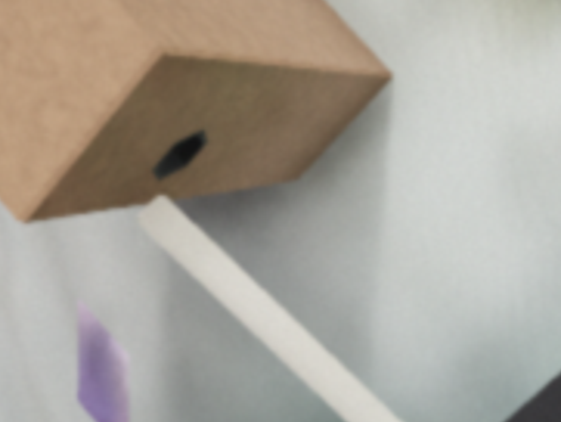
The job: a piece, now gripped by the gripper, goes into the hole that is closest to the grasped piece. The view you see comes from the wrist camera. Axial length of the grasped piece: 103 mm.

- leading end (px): (148, 207)
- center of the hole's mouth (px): (180, 155)
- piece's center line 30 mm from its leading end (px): (366, 414)
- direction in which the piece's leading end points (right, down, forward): [-0.72, -0.69, -0.08]
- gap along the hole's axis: 1.7 mm
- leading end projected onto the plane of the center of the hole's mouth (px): (137, 194)
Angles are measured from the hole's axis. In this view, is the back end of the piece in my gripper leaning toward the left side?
No
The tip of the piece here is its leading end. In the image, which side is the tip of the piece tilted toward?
Left
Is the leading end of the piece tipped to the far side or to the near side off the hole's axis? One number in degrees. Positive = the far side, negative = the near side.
-10.0
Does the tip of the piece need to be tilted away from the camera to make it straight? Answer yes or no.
yes
